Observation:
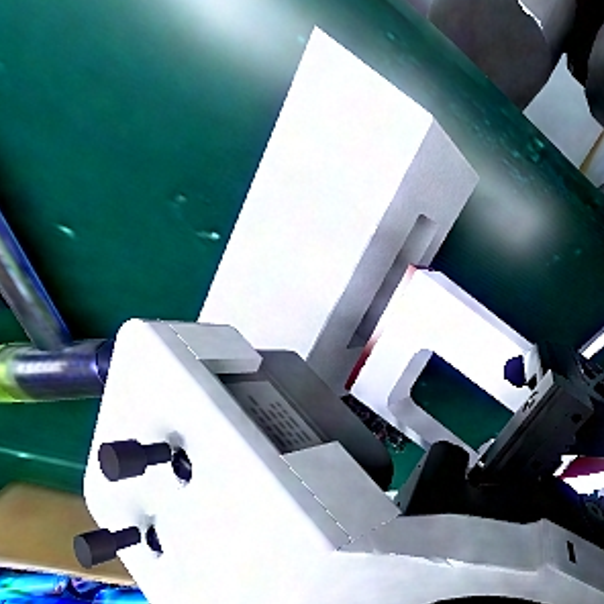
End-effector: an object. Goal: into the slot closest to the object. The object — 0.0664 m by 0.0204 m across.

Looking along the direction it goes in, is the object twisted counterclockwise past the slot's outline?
Yes.

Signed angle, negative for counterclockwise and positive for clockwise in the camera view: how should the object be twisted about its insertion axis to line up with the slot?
5°

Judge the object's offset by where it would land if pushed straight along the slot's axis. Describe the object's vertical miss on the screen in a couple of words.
Too far down

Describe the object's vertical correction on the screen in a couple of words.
Move it up

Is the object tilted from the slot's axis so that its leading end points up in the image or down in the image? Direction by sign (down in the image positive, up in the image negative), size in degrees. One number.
-1

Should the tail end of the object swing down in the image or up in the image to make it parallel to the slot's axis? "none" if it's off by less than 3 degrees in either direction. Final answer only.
none

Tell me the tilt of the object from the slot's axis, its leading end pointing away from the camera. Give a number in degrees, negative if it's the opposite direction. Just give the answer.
1

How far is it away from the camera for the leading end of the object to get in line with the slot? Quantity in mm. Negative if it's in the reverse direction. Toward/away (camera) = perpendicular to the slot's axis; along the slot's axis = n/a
3.0

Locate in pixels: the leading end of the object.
[386, 328]

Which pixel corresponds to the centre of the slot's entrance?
[392, 287]

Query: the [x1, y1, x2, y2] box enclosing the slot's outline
[345, 212, 440, 349]

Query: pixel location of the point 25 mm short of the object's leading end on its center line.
[429, 362]

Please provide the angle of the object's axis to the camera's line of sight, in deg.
68

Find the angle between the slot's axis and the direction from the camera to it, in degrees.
66

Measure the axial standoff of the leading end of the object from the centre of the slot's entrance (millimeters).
10.2

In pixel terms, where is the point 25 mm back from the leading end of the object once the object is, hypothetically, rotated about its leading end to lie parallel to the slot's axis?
[430, 361]

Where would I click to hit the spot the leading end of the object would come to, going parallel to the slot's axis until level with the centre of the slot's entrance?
[368, 314]

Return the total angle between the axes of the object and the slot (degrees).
1
